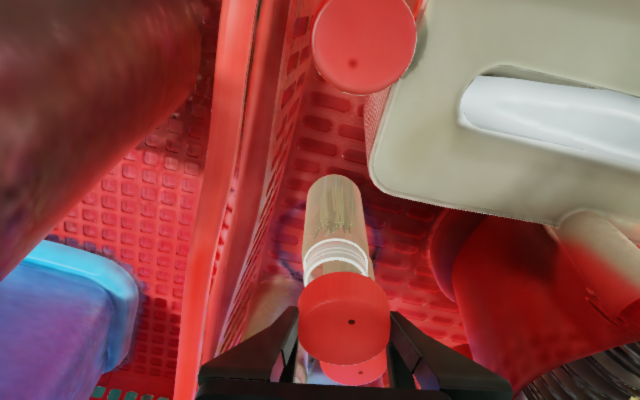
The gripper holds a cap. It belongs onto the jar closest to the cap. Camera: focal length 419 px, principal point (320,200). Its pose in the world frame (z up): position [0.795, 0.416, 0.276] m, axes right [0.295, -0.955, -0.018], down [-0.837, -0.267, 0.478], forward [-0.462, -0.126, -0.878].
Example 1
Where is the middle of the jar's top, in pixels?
(336,283)

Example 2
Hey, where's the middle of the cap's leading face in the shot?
(343,307)

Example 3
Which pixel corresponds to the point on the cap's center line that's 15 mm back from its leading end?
(343,331)

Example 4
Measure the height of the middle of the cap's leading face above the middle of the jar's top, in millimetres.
27.5 mm

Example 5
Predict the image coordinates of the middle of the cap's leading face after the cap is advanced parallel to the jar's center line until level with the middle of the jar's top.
(341,270)

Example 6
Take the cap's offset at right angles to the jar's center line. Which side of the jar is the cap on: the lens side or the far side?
the lens side

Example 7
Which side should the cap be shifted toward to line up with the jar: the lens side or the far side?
the far side

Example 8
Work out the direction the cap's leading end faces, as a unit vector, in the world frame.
[0.01, -0.01, -1.00]

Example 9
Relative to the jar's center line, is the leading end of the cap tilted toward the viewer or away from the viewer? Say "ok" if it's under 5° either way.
ok

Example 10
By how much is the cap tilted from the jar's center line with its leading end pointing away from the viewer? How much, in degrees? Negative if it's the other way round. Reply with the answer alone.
0

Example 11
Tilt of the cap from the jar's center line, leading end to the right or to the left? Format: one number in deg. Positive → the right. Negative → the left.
1

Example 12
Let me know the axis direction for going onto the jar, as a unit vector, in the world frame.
[0.00, 0.00, -1.00]

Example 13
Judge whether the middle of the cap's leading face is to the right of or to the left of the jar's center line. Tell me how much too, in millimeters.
right, 3.2 mm

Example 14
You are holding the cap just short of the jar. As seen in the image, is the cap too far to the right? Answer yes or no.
Yes

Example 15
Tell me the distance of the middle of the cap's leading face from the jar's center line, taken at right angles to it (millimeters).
9.4 mm
